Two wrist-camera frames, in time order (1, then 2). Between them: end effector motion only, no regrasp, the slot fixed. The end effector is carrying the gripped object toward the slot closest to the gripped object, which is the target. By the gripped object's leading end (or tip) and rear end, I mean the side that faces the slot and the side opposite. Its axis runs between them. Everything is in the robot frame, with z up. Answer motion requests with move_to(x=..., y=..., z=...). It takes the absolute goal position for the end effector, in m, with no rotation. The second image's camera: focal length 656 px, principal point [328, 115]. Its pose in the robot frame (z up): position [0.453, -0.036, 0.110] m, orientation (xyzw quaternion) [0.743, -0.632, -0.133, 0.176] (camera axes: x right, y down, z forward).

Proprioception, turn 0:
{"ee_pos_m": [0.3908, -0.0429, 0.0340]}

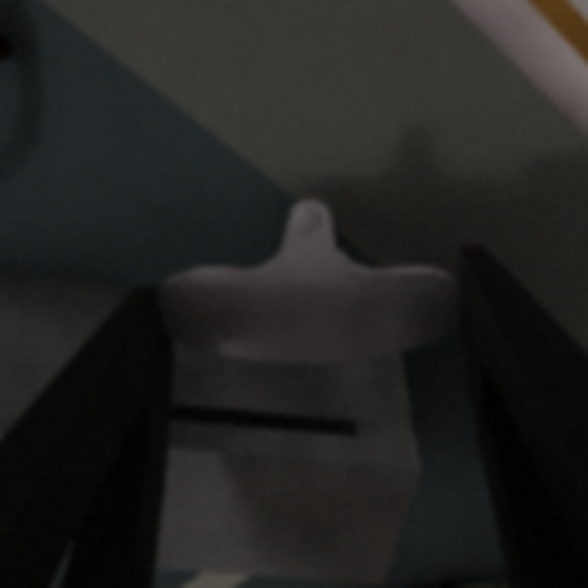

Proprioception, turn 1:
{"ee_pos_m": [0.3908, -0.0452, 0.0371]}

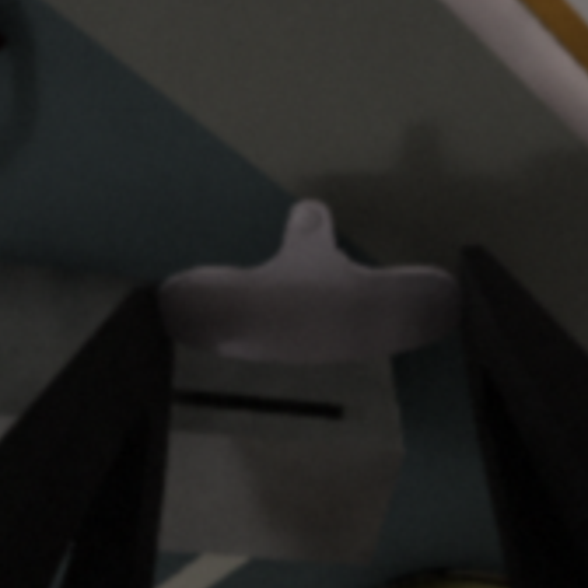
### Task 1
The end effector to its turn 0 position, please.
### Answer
move_to(x=0.3908, y=-0.0429, z=0.0340)
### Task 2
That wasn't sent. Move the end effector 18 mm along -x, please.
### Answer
move_to(x=0.3728, y=-0.0452, z=0.0371)
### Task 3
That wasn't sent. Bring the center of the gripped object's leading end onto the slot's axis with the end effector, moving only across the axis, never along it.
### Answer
move_to(x=0.3908, y=-0.0318, z=0.0283)
